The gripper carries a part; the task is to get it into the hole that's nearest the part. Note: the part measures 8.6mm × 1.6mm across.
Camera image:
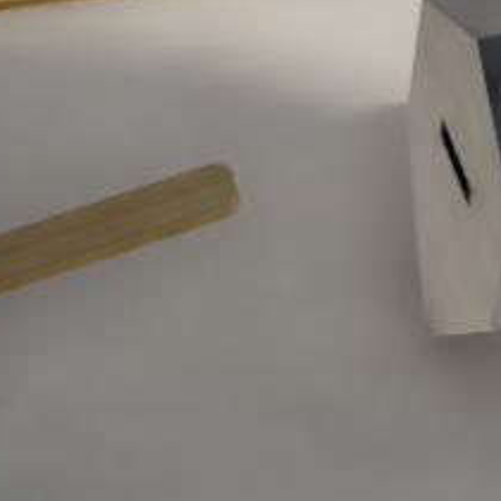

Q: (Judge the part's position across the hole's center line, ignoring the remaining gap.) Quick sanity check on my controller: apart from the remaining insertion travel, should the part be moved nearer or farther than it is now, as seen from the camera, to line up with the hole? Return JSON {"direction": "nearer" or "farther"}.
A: {"direction": "nearer"}
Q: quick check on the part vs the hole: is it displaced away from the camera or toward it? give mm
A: away from the camera, 3.7 mm
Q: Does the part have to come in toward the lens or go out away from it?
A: in
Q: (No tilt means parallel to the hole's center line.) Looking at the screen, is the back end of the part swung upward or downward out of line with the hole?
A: downward
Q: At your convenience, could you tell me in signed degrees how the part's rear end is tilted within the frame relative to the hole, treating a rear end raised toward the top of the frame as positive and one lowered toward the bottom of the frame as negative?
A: -9°
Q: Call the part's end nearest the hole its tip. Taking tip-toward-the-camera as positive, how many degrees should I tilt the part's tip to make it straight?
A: -11 degrees
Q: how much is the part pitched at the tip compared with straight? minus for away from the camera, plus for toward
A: +11°
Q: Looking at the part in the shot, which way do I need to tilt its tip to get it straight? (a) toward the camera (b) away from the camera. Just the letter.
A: b
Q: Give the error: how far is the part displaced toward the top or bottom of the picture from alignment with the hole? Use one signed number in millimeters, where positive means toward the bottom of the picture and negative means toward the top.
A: -1.6 mm
